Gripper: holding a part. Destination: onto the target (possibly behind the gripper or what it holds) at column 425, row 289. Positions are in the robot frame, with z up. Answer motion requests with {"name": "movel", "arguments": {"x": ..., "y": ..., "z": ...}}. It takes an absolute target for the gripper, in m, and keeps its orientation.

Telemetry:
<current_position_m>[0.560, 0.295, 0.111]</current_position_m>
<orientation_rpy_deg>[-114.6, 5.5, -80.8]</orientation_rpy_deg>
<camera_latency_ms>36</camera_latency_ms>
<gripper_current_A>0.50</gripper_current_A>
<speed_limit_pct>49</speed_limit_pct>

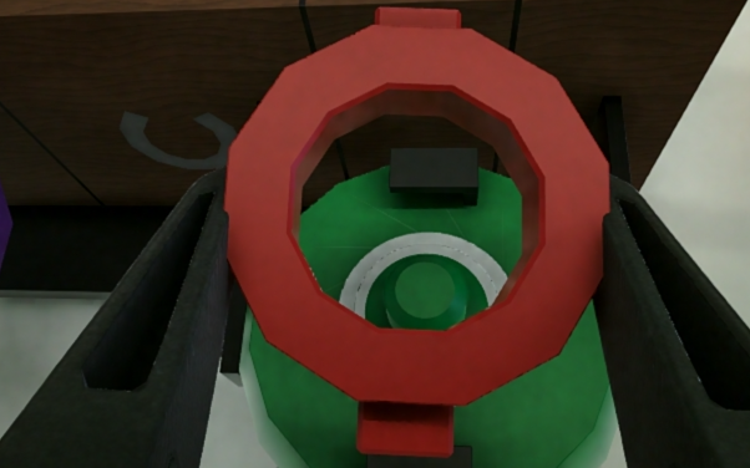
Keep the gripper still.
{"name": "movel", "arguments": {"x": 0.560, "y": 0.295, "z": 0.111}}
